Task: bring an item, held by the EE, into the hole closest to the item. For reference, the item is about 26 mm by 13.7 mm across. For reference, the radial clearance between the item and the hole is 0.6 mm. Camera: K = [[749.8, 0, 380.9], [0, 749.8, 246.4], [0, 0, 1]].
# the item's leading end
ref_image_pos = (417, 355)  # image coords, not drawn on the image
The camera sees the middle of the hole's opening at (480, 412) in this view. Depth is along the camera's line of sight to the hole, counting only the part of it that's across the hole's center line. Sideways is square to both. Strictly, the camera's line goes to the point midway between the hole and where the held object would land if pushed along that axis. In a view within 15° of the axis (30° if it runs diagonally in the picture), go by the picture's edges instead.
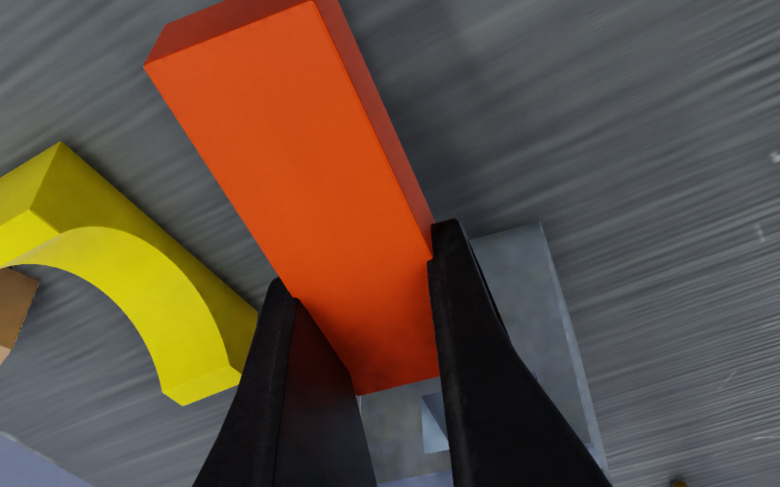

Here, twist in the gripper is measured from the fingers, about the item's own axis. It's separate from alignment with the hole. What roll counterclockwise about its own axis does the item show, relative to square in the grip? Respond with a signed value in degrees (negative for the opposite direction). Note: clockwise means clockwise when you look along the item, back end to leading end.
1.2
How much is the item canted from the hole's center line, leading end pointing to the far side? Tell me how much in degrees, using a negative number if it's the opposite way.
-5.4
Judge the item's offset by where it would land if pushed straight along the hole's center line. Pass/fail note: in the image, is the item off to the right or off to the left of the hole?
Off to the left
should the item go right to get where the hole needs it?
yes
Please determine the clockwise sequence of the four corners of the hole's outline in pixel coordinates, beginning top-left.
(420, 396), (536, 370), (547, 429), (424, 454)
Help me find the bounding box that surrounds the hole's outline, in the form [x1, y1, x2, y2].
[420, 370, 547, 454]
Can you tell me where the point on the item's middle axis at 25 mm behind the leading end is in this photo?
(370, 269)
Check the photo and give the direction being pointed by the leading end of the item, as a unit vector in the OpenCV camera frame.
[0.37, 0.71, 0.60]
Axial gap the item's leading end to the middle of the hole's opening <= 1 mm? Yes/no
No
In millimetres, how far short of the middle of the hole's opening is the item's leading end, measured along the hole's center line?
25.4 mm
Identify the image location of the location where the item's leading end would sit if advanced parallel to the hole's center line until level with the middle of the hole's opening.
(453, 419)
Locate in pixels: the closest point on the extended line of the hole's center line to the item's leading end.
(447, 347)
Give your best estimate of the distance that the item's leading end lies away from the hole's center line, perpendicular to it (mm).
6.3
